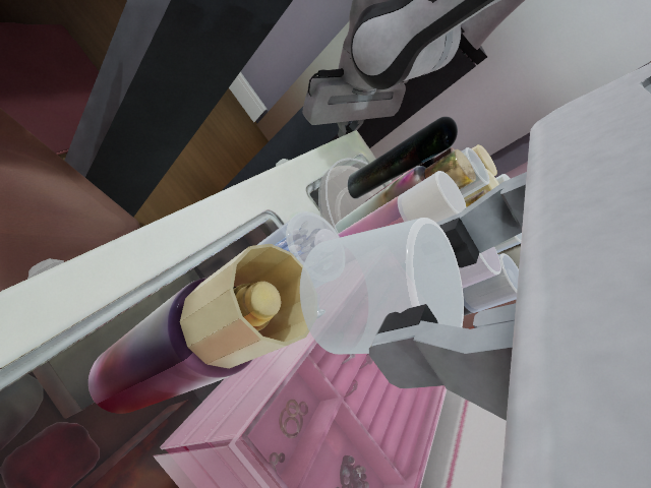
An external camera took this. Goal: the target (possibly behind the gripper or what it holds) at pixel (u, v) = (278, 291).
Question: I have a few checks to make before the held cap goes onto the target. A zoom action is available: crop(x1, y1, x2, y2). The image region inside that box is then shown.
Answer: crop(210, 190, 500, 480)
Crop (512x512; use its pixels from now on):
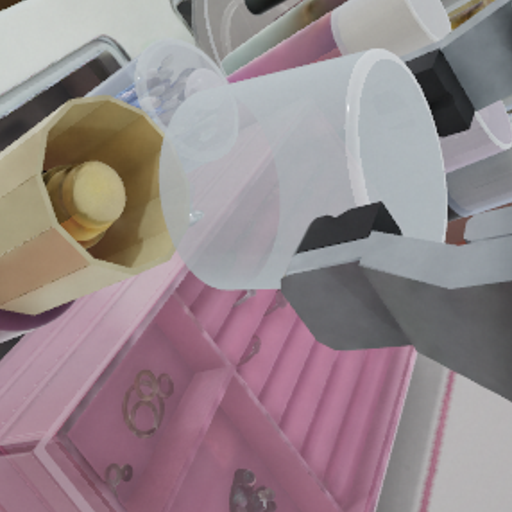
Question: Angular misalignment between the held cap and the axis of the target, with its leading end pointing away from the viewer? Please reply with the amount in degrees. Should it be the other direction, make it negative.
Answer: -2.2
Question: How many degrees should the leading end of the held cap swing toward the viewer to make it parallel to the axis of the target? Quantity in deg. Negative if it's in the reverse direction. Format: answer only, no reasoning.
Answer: -2.2
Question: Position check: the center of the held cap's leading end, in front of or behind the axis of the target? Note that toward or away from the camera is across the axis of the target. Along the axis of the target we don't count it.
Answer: behind
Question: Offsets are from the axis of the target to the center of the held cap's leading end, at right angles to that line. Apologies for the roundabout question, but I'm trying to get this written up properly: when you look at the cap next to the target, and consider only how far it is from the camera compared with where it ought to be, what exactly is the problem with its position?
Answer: It's too far from the camera
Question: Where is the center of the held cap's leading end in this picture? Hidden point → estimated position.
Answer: [225, 186]
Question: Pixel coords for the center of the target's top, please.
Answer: [120, 179]
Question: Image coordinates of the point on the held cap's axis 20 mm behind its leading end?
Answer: [295, 177]
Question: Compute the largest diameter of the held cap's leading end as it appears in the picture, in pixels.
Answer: 201
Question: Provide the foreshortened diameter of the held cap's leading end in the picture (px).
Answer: 117
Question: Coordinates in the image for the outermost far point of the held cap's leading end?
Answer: [272, 158]
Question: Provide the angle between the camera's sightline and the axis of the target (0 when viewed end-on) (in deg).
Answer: 41.5
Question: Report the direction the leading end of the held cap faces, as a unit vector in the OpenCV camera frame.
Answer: [-0.78, 0.19, 0.60]
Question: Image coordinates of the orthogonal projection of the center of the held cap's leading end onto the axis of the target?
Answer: [142, 167]
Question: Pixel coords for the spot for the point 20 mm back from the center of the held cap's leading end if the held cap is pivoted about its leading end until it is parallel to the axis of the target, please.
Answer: [286, 158]
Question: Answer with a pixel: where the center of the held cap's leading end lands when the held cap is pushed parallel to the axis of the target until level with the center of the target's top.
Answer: [203, 196]
